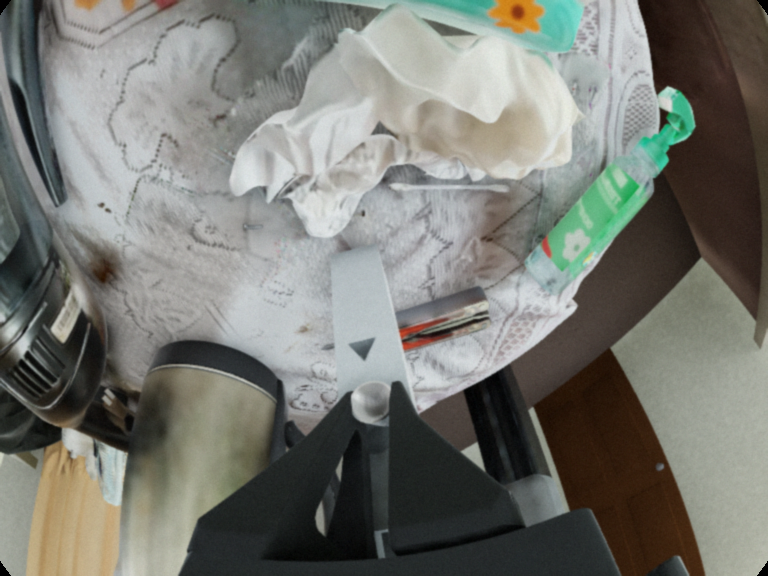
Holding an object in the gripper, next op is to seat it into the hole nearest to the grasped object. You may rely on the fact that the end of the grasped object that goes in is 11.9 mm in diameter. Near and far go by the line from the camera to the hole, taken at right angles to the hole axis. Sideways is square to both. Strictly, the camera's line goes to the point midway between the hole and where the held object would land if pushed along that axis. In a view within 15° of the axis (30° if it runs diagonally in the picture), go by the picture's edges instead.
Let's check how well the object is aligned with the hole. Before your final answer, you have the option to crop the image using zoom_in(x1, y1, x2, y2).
zoom_in(330, 360, 450, 480)
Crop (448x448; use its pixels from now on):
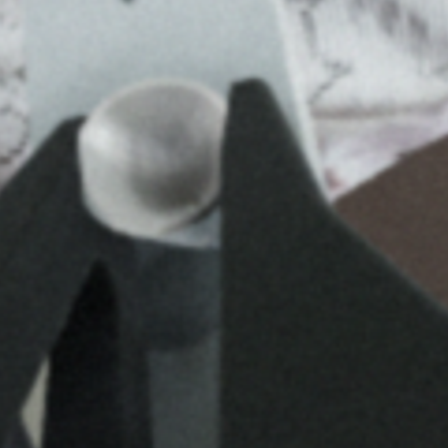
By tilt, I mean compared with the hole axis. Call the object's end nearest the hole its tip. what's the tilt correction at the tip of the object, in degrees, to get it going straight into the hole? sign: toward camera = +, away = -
+2.3°
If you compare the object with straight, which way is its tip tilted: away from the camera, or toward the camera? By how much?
Away from the camera, 2.3 degrees
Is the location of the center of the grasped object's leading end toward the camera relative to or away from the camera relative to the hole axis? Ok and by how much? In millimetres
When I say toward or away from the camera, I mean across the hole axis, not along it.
Away, 3.2 mm
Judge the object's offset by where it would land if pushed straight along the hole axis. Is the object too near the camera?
No
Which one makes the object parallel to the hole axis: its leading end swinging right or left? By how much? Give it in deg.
Left, 1.4 degrees
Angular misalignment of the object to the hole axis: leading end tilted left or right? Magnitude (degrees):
Right, 1.4 degrees
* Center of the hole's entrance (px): (168, 277)
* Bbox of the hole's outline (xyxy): [92, 206, 246, 350]
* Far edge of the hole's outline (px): (132, 218)
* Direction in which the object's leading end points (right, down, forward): [0.21, 0.67, 0.71]
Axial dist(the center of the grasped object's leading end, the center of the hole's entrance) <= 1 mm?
Yes
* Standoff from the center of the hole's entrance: 0.6 mm
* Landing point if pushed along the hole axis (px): (203, 224)
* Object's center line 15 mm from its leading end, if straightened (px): (168, 162)
